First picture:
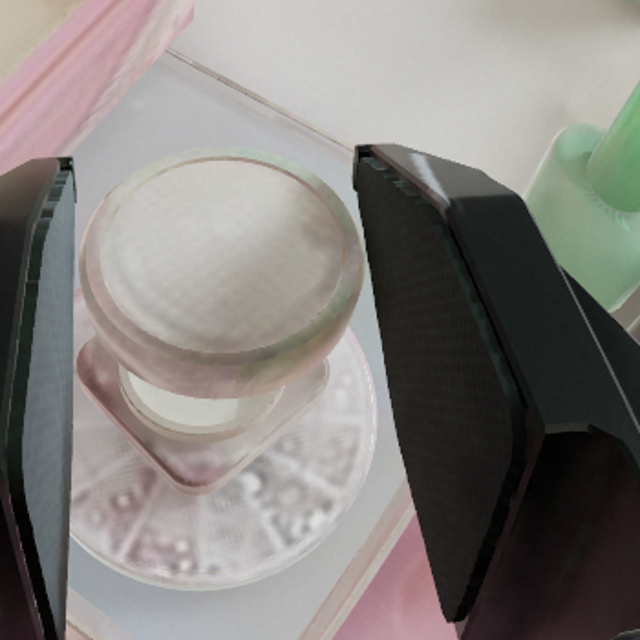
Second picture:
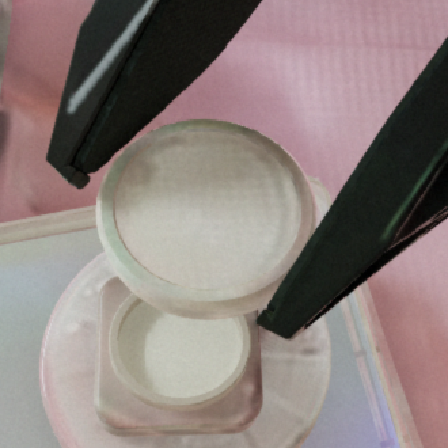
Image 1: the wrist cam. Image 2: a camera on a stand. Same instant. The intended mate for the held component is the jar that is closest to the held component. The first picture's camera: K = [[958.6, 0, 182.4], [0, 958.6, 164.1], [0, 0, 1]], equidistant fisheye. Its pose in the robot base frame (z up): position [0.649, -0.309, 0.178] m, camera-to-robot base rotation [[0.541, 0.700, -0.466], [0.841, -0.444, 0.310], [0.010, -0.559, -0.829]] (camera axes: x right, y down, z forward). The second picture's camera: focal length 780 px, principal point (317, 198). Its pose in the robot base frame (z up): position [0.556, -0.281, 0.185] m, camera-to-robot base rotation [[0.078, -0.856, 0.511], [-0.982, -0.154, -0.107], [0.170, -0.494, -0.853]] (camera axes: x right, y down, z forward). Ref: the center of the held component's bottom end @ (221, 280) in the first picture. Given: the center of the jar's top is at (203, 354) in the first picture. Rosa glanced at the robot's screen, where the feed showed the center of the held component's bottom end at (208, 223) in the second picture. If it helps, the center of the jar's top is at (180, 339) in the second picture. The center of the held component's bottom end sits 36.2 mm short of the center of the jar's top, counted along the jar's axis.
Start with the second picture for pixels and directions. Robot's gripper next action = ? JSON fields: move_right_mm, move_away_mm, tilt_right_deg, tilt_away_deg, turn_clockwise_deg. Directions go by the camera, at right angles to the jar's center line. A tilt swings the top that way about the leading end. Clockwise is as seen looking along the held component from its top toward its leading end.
{"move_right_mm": -2.9, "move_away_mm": -5.4, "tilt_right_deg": 3, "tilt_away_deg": 4, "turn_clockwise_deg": 0}
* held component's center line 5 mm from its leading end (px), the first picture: (223, 256)
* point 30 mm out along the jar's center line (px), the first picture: (210, 259)
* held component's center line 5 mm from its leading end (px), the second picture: (208, 209)
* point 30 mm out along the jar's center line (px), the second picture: (184, 272)
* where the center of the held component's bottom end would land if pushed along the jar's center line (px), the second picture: (198, 312)
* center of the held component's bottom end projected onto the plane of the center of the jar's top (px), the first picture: (210, 392)
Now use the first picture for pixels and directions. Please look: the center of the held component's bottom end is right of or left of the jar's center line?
right
